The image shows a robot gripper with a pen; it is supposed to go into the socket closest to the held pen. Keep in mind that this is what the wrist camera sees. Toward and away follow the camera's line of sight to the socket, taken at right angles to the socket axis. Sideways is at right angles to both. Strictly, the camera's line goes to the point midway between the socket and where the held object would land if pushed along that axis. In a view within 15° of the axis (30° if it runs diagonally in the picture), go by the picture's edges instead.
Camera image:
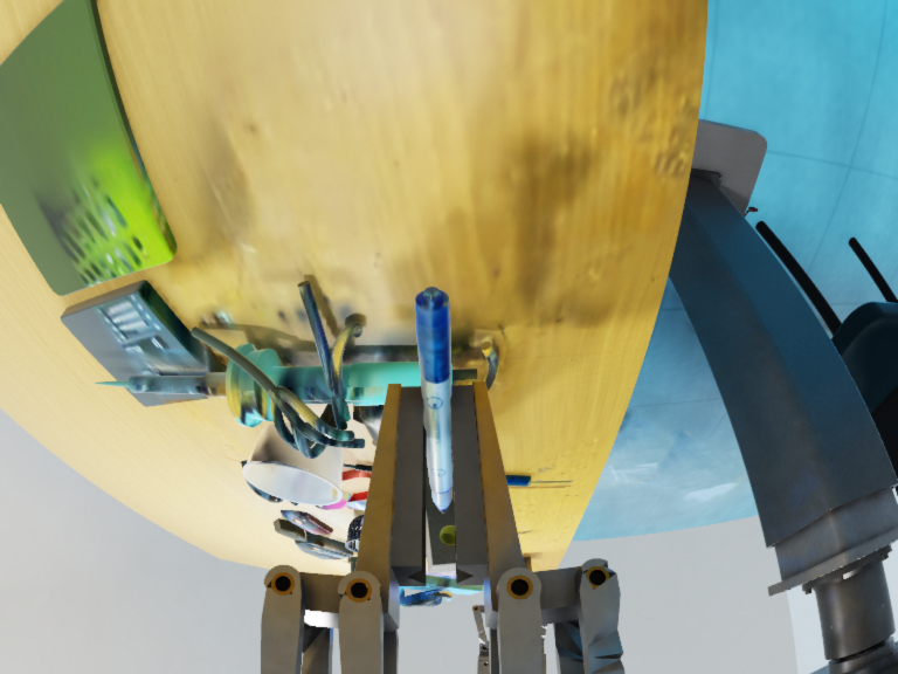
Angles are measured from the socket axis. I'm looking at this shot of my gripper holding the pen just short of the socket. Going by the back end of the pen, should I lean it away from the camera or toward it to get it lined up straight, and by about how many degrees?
Toward the camera, 4.5°
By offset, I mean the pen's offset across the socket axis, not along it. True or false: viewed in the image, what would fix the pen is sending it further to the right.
True
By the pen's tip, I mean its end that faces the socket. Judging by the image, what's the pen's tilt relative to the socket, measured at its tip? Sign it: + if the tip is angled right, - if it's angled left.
10.8°
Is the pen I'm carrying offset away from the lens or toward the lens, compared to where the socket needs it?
It's offset away from the lens.
